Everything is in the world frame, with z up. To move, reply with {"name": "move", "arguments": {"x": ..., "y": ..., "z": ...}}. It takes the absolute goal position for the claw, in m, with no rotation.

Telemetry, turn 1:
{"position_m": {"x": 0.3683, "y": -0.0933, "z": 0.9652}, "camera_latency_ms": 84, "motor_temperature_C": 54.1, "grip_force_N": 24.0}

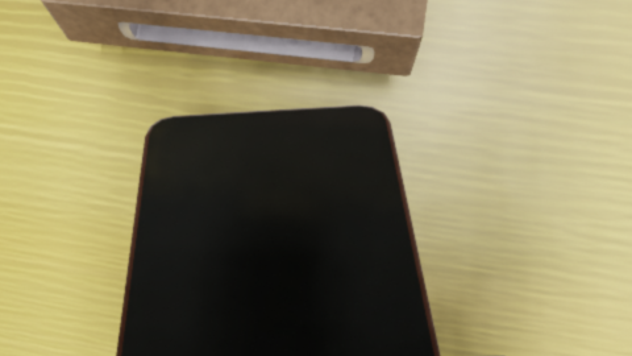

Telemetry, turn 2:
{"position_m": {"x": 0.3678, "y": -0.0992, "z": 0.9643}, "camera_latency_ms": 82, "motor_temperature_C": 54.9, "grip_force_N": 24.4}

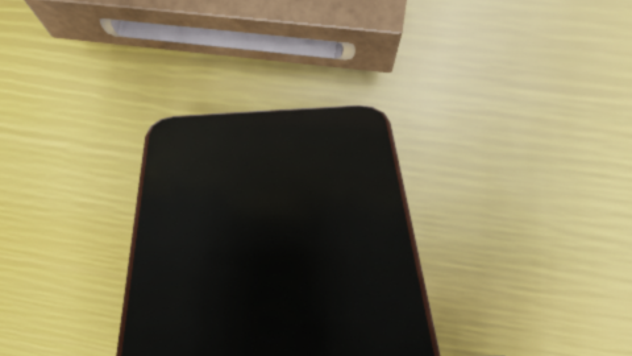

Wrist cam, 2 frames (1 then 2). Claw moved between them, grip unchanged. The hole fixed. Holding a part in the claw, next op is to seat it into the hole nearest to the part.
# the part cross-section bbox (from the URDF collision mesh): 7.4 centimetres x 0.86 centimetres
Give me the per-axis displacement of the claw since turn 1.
{"x": -0.0005, "y": -0.0059, "z": -0.0009}
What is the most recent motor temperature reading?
54.9 C
